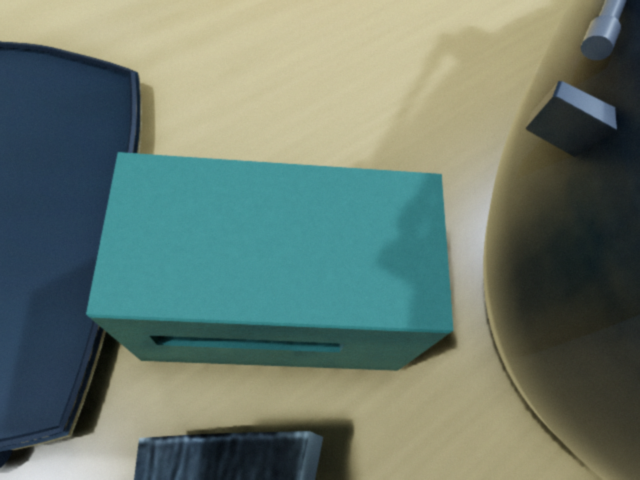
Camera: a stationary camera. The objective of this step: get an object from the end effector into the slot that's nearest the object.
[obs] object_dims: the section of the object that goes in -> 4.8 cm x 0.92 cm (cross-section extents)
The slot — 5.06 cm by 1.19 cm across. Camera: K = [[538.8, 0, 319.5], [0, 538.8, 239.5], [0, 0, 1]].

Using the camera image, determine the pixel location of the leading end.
[228, 436]
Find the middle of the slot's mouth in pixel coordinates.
[249, 344]
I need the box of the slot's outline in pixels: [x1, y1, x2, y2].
[148, 335, 345, 352]
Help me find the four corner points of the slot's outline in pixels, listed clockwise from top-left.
[148, 335], [345, 343], [339, 352], [157, 345]
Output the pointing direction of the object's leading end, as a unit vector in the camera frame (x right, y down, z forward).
[0.03, -0.88, 0.48]
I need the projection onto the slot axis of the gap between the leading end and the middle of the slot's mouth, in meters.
0.0233
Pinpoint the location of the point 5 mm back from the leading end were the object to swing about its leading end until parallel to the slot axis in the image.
[226, 457]
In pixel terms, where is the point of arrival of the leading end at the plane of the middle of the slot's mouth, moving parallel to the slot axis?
[236, 344]
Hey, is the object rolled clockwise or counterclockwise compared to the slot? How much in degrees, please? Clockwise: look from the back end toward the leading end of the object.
27 deg counterclockwise
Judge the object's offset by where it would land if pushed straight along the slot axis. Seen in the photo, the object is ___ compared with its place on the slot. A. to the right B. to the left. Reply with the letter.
B
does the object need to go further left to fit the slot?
no
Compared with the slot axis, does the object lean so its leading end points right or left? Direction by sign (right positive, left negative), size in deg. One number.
+1
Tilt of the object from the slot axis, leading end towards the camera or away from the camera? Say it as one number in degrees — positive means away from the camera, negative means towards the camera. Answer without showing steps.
+5
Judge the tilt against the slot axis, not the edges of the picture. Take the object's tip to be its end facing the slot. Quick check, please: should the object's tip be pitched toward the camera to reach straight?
Yes
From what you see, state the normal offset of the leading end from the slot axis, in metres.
0.0036
